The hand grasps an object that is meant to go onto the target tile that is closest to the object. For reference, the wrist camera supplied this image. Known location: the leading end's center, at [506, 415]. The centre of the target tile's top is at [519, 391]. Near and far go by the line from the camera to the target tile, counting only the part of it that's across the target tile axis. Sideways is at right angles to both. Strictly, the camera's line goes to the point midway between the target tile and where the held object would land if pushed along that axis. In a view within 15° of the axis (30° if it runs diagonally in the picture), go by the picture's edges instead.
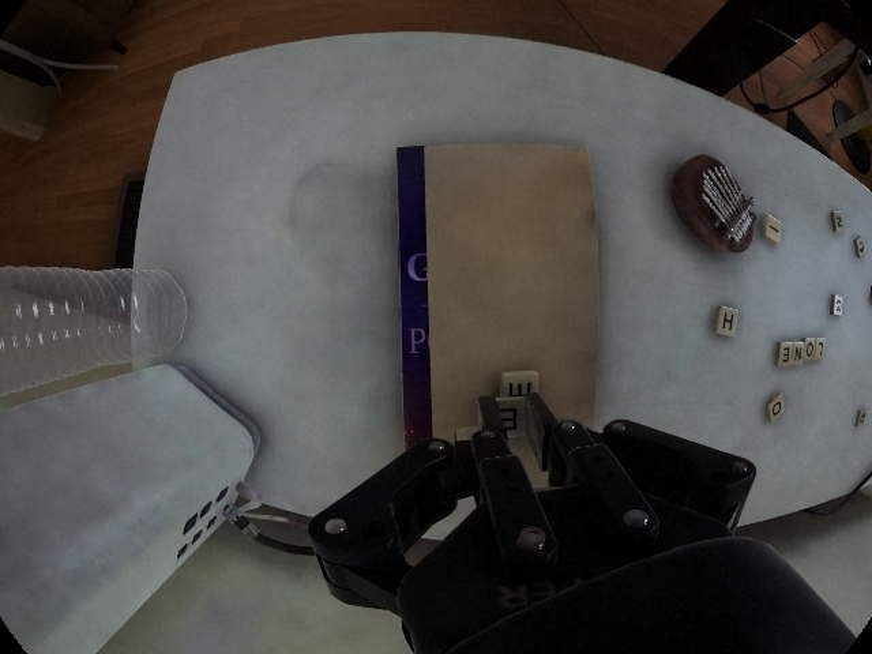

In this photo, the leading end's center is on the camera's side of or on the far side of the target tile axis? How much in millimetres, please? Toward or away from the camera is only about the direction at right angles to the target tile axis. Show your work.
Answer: Leading end at [506, 415], target tile at [519, 391]
Gap along the axis ≈ 9.4 mm
Pushed straight on, it lands at [504, 409]
Its miss has a component of 10.4 px away from the camera
Scale that way ≈ 1.83 px/mm
Offset = 10.4 / 1.83 = 5.7 mm
Answer: Far side, 5.7 mm

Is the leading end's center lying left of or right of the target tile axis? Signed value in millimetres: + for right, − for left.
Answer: -11.0

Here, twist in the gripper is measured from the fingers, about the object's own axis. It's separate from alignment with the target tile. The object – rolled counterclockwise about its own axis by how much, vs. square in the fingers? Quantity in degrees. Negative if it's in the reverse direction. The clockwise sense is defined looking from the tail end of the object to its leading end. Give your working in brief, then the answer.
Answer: Across its leading end, its midline runs from [487, 416] to [525, 414]
Square in the fingers, that would run from [487, 417] to [525, 414]
So it's rolled about 2° clockwise
Answer: -2

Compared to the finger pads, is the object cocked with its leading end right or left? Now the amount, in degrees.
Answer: Hard to tell from this view: probably between 10° left and 22° right. A closer look or another angle would help.

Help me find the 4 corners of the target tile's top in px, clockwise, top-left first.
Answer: [500, 373], [538, 371], [537, 408], [500, 409]

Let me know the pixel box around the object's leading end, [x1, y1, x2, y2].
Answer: [487, 395, 526, 435]

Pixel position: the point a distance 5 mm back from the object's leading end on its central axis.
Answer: [508, 419]

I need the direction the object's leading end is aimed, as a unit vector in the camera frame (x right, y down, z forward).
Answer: [0.01, -0.08, 1.00]

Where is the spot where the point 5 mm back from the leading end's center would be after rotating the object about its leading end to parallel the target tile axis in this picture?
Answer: [507, 419]

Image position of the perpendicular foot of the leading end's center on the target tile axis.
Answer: [522, 396]

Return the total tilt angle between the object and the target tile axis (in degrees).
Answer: 3°
